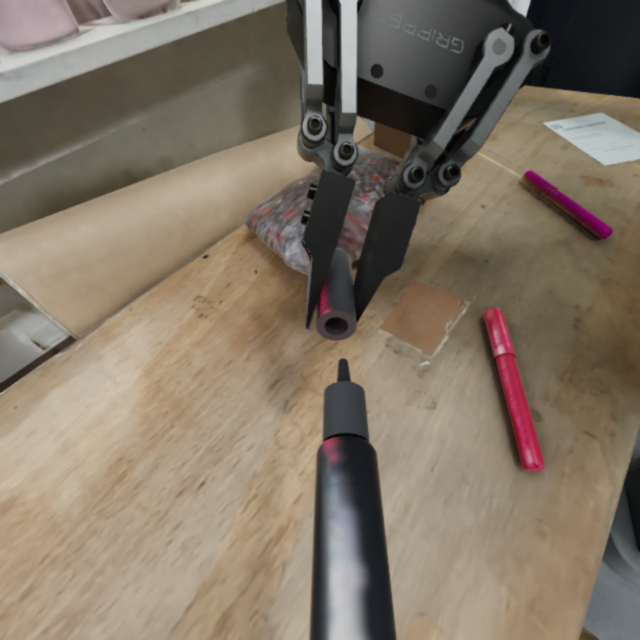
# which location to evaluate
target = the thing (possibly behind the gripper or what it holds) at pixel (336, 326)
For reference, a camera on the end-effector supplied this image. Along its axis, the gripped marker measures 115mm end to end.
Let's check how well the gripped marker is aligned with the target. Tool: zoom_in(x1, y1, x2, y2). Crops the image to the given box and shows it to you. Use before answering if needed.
zoom_in(220, 250, 410, 440)
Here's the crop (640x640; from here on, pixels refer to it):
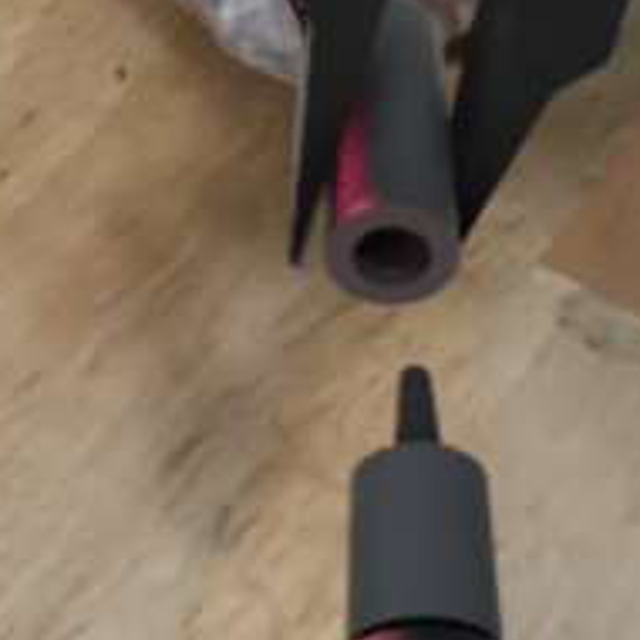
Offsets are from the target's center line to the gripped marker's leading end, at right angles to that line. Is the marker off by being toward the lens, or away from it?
Toward the lens, 6 mm.
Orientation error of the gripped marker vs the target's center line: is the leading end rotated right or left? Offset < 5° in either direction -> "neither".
neither
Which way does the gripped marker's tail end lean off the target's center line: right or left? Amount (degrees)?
Right, 0.1°
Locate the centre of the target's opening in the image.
(391, 257)
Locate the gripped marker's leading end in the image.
(414, 373)
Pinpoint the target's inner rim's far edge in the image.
(392, 286)
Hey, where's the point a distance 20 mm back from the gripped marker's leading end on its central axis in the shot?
(421, 566)
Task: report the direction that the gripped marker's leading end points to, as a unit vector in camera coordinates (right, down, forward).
[0.03, -0.66, 0.75]
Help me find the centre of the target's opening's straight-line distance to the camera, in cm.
11.8 cm
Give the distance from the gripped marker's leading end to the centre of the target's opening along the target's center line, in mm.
23 mm
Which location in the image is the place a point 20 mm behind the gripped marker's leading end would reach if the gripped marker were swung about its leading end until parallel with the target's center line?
(420, 566)
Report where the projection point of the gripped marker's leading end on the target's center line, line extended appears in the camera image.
(393, 414)
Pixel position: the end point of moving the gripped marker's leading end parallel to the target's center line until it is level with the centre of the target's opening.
(409, 216)
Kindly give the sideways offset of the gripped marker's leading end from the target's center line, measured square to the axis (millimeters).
6 mm
